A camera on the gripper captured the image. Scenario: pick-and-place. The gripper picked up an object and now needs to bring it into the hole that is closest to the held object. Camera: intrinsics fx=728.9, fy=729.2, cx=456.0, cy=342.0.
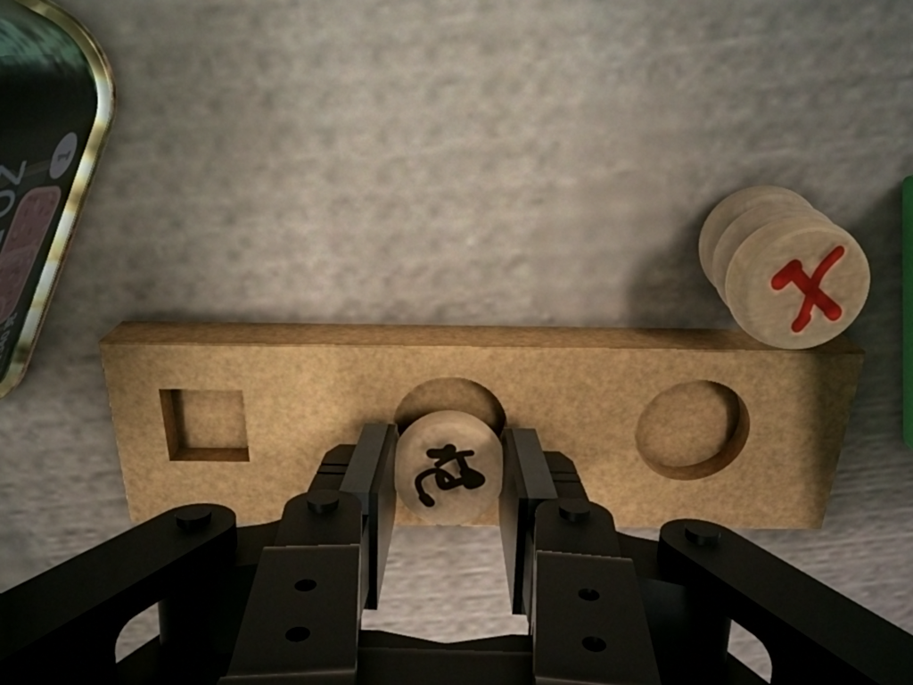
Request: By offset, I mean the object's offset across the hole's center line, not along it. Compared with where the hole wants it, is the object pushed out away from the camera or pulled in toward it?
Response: Pushed out
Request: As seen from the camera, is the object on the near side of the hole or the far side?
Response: far
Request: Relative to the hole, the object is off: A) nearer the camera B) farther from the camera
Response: B
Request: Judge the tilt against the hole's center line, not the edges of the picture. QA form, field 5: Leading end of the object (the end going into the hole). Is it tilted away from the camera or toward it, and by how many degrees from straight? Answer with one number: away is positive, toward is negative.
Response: 8.6°
